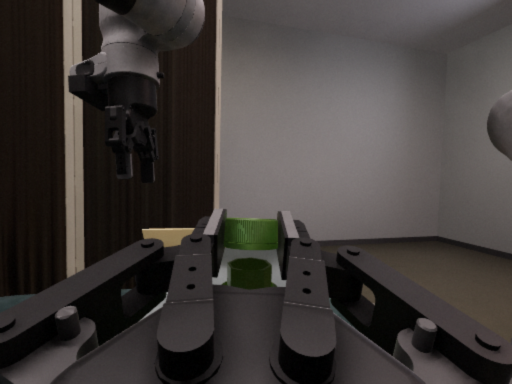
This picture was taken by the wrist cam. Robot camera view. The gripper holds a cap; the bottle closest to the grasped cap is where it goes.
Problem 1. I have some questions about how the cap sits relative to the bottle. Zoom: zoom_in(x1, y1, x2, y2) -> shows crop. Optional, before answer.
zoom_in(200, 200, 300, 300)
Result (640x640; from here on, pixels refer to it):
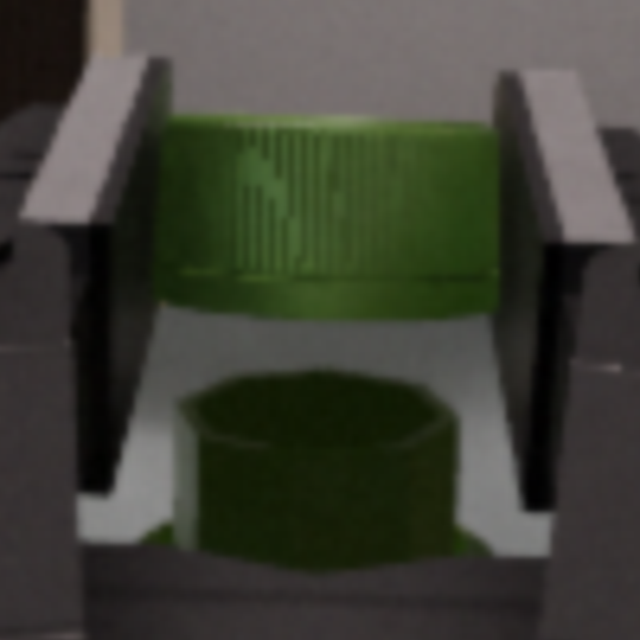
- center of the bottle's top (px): [316, 409]
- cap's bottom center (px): [325, 300]
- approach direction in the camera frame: [-0.02, 1.00, 0.05]
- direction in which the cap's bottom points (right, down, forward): [-0.03, 1.00, -0.09]
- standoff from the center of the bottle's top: 10 mm
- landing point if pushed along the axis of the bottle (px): [323, 409]
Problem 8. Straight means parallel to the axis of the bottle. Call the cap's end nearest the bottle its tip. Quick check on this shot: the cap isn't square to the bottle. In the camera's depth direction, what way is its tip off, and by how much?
Toward the camera, 8°
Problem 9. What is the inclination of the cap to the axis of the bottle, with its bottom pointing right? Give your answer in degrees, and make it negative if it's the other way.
-1
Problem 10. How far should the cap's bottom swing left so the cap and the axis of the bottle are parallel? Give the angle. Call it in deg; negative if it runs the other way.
-1
